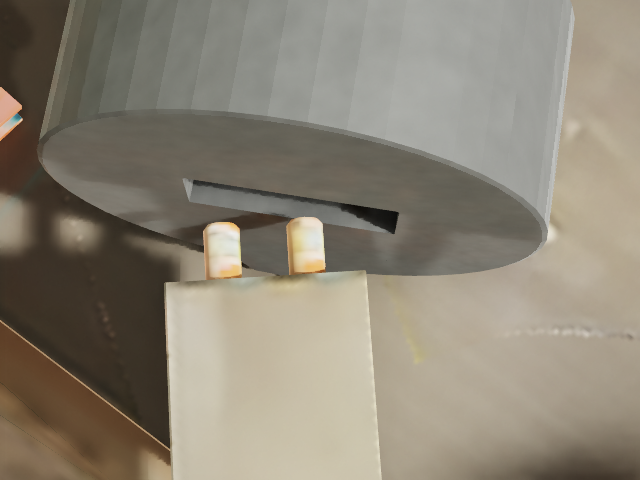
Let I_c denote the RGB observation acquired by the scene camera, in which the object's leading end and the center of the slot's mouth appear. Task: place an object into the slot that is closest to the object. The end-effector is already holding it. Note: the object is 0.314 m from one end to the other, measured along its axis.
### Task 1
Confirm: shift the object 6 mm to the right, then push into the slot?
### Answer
Not yet. Swing the object's back end 12.9 degrees to the left, pivoting on its leading end. Then make that move, and guide it straight in.
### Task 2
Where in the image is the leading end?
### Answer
(262, 223)
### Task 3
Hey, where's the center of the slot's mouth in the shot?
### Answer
(291, 206)
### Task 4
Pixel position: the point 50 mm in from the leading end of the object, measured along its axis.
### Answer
(274, 436)
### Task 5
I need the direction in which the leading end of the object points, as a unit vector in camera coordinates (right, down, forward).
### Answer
[-0.06, -0.97, 0.24]
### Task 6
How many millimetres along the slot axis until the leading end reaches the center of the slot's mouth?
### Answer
5 mm
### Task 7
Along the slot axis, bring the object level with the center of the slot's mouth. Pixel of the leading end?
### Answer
(266, 203)
